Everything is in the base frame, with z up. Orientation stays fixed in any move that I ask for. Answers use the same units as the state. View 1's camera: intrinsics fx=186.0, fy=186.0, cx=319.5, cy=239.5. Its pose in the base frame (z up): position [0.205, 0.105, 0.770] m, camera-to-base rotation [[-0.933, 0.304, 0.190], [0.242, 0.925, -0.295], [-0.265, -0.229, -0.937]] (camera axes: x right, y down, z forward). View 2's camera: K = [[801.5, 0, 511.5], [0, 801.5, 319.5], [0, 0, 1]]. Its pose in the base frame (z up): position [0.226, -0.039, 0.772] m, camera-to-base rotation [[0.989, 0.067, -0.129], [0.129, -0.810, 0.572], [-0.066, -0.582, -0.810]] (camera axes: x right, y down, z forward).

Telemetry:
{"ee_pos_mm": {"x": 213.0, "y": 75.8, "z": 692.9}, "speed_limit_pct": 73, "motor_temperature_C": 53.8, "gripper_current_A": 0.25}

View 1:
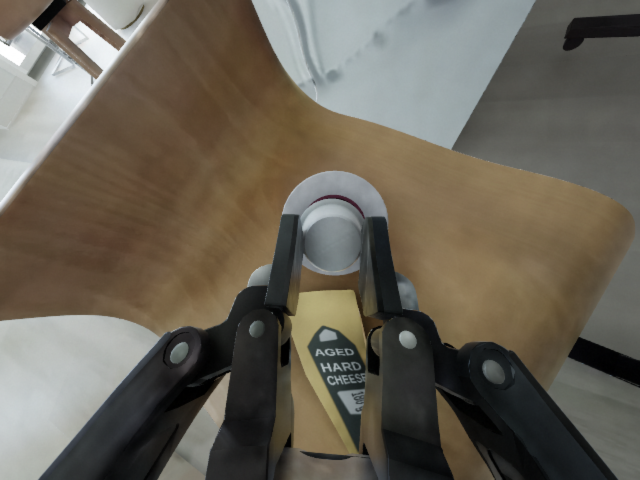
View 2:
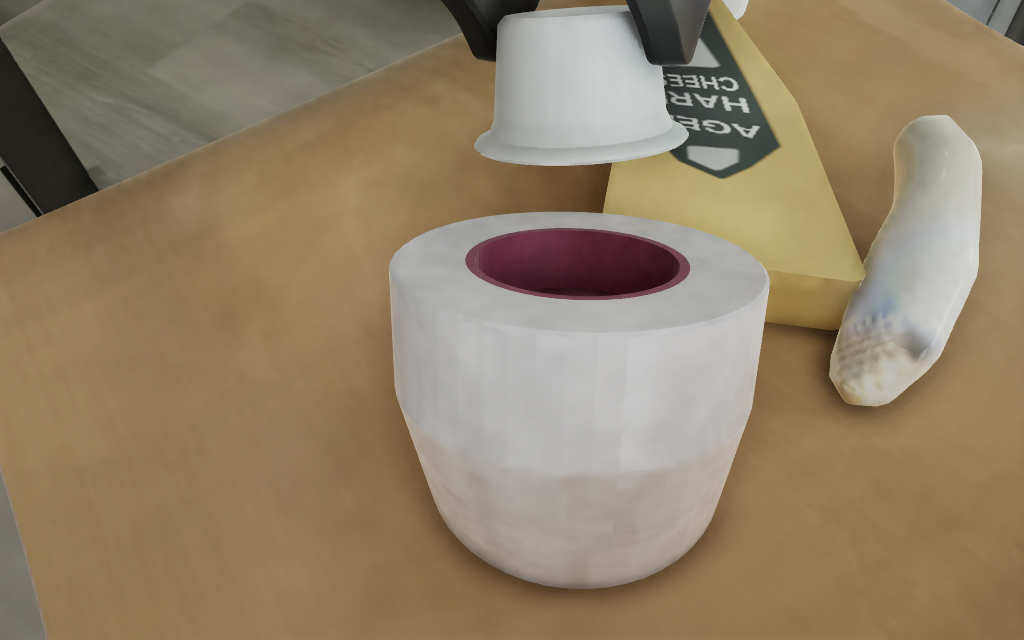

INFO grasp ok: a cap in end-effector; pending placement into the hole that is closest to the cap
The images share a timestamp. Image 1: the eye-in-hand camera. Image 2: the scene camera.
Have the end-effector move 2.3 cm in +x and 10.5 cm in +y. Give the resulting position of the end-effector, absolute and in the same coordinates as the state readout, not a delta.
{"x": 236.0, "y": 180.8, "z": 692.9}
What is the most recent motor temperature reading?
53.8 C
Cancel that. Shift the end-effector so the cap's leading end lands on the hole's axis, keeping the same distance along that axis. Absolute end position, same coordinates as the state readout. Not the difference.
{"x": 213.3, "y": 77.3, "z": 692.0}
